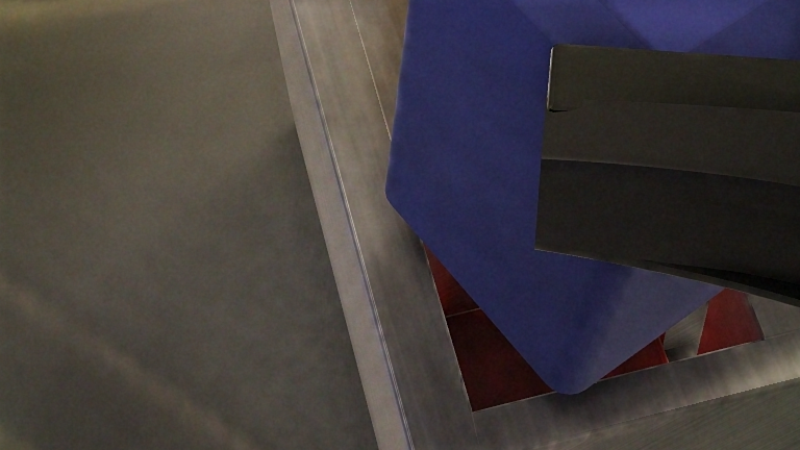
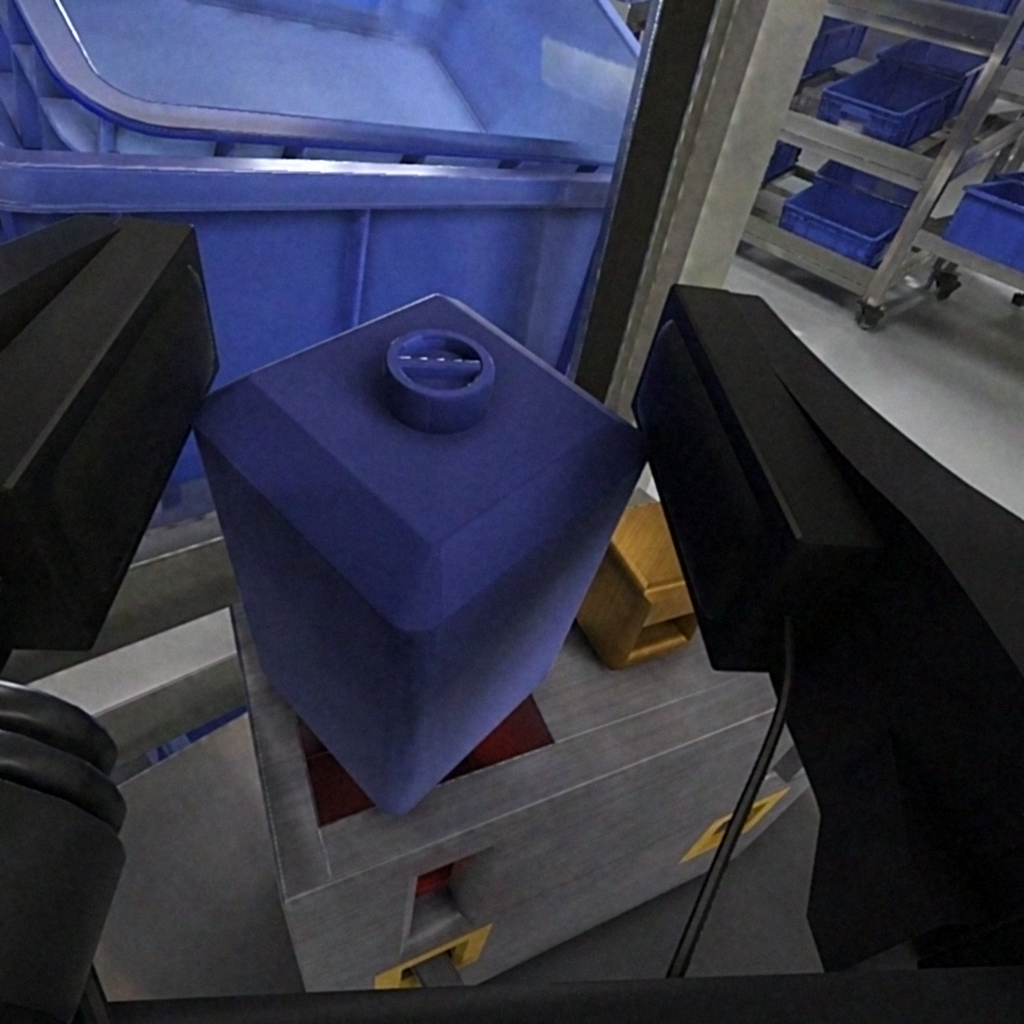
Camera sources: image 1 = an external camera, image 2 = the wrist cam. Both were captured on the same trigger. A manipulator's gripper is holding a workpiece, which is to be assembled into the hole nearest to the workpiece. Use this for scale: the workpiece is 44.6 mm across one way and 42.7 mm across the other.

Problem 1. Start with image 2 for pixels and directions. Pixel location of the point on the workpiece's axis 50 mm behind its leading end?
(424, 512)
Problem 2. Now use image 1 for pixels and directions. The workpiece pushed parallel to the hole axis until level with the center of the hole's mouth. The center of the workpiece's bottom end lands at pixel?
(572, 242)
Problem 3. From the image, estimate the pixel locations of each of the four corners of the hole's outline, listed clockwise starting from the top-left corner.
(395, 150), (663, 87), (763, 339), (471, 412)
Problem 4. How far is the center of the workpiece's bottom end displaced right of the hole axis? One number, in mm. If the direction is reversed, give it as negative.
0.1
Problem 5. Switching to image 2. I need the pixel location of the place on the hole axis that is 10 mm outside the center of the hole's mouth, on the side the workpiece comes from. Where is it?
(411, 656)
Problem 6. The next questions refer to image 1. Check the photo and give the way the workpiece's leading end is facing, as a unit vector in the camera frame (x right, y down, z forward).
[-0.07, 0.49, 0.87]
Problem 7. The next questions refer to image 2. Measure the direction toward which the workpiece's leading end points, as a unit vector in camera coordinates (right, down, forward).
[-0.16, 0.62, 0.76]
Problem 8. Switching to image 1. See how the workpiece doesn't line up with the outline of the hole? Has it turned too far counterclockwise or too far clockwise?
counterclockwise
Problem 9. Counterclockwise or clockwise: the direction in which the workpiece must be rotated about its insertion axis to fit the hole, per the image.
clockwise
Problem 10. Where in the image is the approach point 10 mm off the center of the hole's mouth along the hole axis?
(574, 209)
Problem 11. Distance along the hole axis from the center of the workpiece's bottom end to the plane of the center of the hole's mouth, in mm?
7.2 mm
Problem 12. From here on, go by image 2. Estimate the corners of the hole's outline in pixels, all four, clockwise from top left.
(274, 627), (474, 580), (554, 743), (319, 827)
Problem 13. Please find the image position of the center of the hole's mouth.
(409, 683)
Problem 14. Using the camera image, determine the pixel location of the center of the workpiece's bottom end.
(409, 664)
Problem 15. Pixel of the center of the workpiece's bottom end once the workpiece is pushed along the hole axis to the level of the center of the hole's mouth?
(408, 684)
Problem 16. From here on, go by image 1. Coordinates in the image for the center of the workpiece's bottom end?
(574, 219)
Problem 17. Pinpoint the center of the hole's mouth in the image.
(572, 241)
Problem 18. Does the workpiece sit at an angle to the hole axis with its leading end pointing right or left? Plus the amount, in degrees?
Left, 7.4°
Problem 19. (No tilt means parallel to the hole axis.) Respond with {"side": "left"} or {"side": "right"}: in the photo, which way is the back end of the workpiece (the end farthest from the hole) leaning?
{"side": "right"}
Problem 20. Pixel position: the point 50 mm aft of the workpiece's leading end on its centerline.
(639, 23)
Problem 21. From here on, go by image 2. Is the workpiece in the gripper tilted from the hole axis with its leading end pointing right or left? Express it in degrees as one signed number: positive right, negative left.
-0.7
